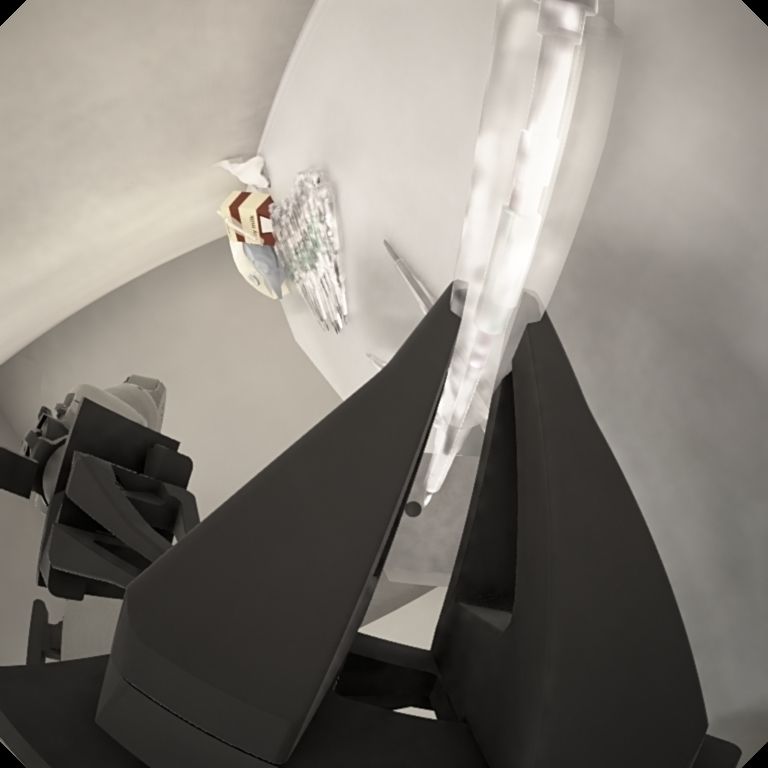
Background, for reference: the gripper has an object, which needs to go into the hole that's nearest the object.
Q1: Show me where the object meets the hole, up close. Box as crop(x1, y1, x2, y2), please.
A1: crop(390, 450, 490, 550)
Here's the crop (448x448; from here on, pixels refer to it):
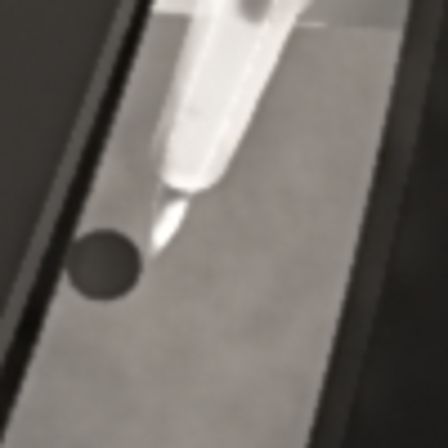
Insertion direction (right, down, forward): [0.05, 0.60, 0.80]
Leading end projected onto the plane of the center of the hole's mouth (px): (149, 284)

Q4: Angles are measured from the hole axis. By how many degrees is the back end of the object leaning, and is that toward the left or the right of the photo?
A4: 5°, toward the right.
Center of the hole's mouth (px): (103, 265)
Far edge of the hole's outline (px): (108, 229)

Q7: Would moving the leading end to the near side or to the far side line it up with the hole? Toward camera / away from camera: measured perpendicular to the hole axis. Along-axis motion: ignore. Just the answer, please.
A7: Far side
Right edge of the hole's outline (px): (142, 268)
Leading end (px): (157, 235)
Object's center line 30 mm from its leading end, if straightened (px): (178, 100)
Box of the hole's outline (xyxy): [64, 228, 142, 301]
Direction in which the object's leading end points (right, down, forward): [-0.05, 0.64, 0.76]

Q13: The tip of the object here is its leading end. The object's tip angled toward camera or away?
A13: toward
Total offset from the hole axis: 5 mm
